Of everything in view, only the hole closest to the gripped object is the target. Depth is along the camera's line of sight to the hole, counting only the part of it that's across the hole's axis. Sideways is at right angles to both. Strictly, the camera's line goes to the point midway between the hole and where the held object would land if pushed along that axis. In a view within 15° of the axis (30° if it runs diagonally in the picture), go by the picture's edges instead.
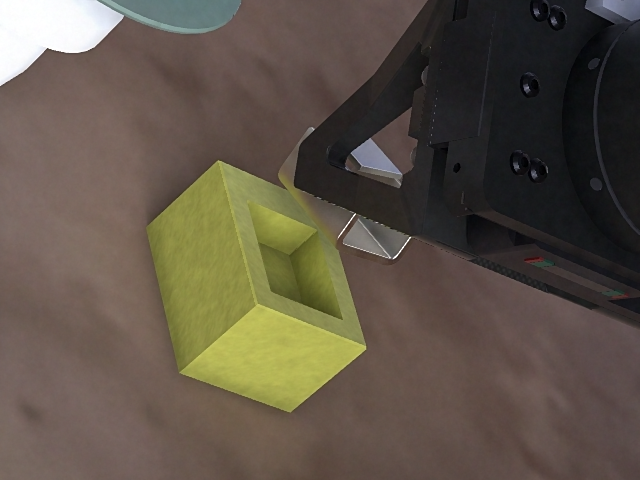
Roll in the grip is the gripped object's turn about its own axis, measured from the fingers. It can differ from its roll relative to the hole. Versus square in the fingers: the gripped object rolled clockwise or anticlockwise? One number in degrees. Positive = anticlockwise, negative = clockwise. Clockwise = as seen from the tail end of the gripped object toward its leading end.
6.9
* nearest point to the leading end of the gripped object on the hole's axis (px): (334, 224)
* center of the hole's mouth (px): (294, 259)
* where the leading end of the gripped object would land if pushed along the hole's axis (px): (293, 258)
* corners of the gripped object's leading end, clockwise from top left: (274, 178), (334, 199), (392, 268), (332, 249)
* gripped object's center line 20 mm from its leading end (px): (375, 165)
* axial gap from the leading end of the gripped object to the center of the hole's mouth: 16.5 mm
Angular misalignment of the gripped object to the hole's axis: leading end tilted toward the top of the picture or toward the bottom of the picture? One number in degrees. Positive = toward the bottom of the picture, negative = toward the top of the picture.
12.3
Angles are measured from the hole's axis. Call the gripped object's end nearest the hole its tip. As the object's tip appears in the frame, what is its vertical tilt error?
Tip tilted down
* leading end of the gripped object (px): (333, 223)
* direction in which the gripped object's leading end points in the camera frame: [-0.56, 0.77, 0.29]
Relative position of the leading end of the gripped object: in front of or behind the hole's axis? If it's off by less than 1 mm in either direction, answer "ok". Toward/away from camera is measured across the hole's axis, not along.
ok
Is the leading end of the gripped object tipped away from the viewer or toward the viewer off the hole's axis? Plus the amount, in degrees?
toward, 10.9°
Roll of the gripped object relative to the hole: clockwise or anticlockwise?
anticlockwise
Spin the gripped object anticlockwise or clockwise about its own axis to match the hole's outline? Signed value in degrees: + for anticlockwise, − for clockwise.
-7.6
